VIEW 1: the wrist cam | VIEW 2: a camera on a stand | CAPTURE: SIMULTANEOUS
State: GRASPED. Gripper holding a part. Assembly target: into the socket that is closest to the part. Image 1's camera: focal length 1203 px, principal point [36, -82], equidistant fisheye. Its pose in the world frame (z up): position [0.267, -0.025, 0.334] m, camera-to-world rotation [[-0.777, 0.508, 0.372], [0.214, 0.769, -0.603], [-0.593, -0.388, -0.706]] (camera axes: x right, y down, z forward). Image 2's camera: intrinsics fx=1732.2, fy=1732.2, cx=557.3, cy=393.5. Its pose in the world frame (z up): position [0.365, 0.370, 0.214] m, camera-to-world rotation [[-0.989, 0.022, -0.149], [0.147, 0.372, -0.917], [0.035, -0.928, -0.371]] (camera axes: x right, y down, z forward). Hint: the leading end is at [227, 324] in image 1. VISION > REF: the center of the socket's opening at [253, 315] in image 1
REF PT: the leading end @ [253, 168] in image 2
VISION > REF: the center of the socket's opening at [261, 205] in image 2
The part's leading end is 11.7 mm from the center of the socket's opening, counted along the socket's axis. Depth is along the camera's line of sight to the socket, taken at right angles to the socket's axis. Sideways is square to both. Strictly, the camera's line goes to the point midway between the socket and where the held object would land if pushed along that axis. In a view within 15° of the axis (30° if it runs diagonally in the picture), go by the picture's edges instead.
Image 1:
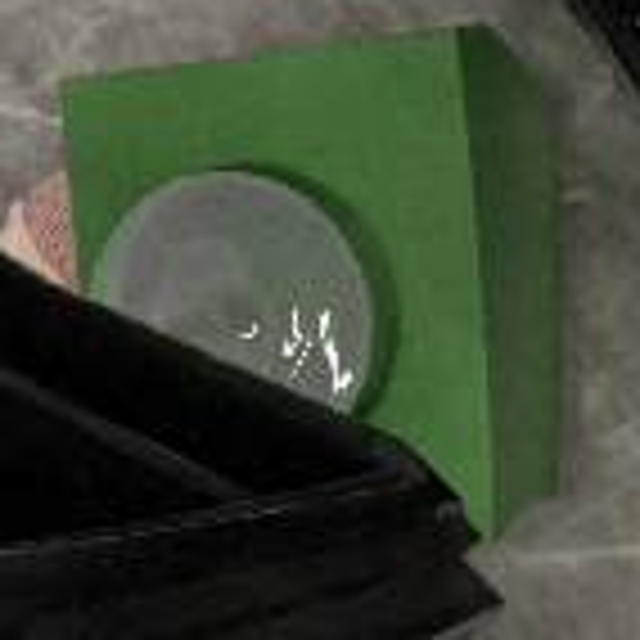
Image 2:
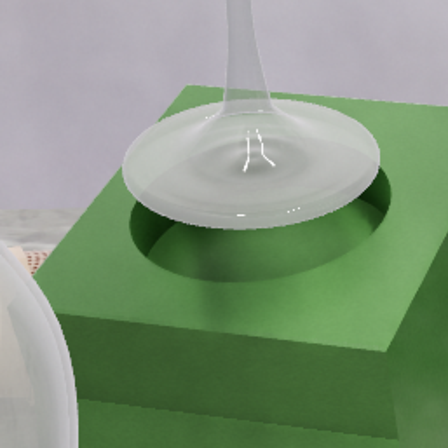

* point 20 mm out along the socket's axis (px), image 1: [212, 334]
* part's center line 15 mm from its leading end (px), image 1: [197, 332]
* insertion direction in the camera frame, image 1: [0.60, 0.08, 0.80]
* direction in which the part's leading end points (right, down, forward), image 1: [0.56, 0.17, 0.81]
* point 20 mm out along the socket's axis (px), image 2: [249, 143]
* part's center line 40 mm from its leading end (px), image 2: [240, 32]
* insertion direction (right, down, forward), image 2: [0.05, 0.77, 0.64]
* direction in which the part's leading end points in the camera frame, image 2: [-0.02, 0.81, 0.58]
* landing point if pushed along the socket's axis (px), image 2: [260, 204]
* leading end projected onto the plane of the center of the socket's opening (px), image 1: [251, 314]
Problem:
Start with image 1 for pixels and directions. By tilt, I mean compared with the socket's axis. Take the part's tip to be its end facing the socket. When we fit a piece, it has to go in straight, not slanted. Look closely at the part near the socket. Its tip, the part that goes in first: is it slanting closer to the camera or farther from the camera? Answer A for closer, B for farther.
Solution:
B
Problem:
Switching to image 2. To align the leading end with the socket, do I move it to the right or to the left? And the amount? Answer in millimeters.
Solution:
0 mm
